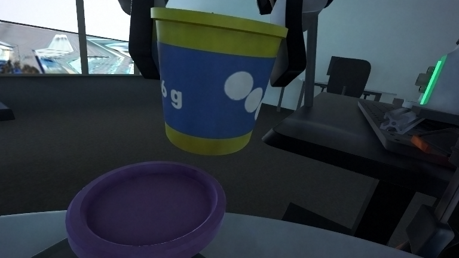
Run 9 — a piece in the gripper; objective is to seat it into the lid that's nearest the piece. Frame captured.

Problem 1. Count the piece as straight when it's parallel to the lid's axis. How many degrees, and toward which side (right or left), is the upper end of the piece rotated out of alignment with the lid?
2° to the left
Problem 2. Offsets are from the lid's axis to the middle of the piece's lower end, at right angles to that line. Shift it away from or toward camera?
Toward
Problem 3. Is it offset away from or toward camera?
Away
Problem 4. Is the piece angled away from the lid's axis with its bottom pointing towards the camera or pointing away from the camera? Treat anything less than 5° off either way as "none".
Away
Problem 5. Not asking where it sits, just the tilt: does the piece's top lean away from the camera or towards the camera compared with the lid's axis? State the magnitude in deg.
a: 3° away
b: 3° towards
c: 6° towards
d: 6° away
c
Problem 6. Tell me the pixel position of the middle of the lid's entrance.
(156, 193)
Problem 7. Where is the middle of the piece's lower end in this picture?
(208, 134)
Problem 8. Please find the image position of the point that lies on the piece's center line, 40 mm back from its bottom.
(218, 40)
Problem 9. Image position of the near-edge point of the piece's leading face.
(211, 157)
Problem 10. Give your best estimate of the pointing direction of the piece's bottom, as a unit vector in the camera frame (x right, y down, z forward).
[-0.13, 0.90, 0.41]
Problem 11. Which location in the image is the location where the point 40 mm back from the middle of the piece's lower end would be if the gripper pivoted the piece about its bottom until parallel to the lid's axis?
(220, 41)
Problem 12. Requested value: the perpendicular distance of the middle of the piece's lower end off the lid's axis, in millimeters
29.9 mm
